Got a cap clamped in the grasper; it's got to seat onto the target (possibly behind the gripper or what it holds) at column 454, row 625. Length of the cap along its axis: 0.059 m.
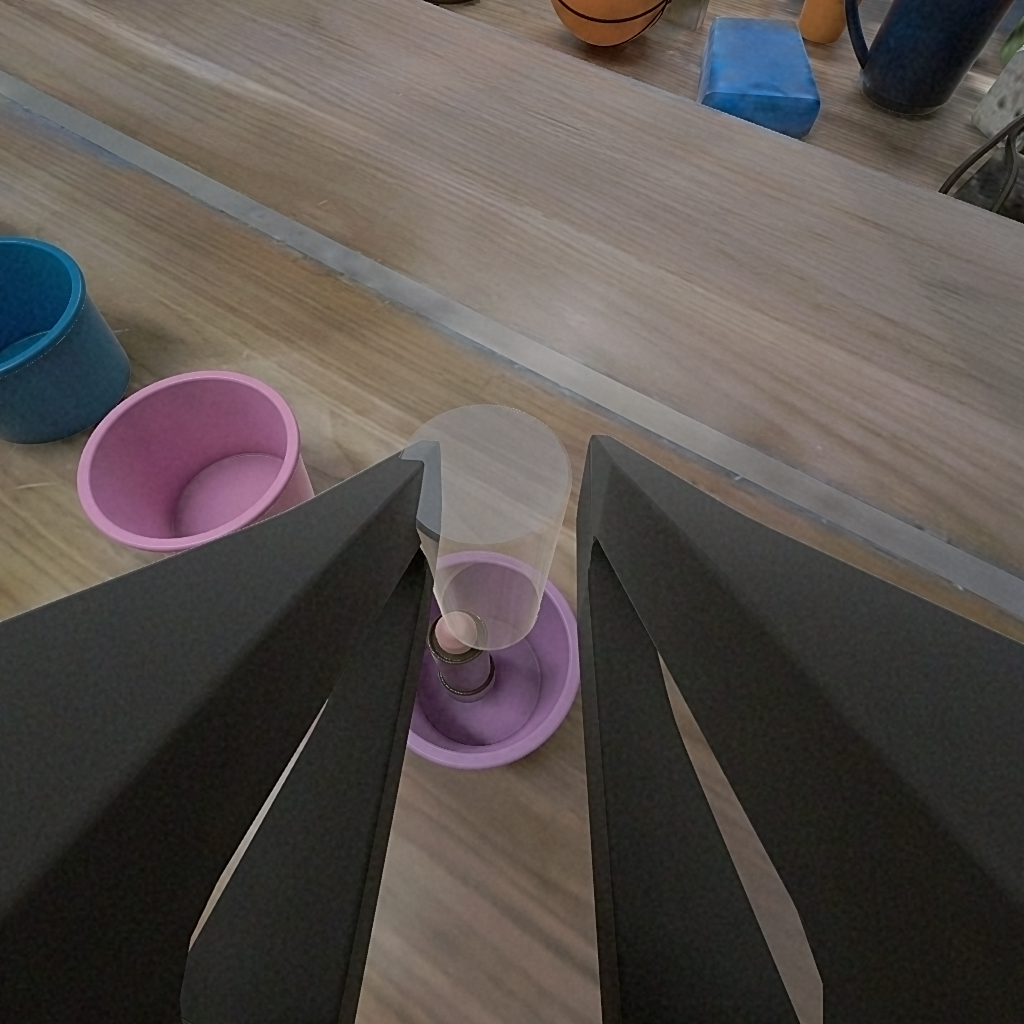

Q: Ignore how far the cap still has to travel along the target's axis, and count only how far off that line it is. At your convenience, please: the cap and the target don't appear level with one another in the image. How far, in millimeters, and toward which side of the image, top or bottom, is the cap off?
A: Toward the bottom, 2.2 mm
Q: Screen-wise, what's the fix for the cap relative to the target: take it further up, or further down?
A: Take it further up on the screen.
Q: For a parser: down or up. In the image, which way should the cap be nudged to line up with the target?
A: up
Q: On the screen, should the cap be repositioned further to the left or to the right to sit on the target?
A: It should be repositioned further to the left.
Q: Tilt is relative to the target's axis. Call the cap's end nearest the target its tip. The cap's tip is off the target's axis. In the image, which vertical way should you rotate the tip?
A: Down
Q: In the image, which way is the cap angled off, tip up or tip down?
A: Tip up
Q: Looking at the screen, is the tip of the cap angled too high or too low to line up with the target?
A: Too high
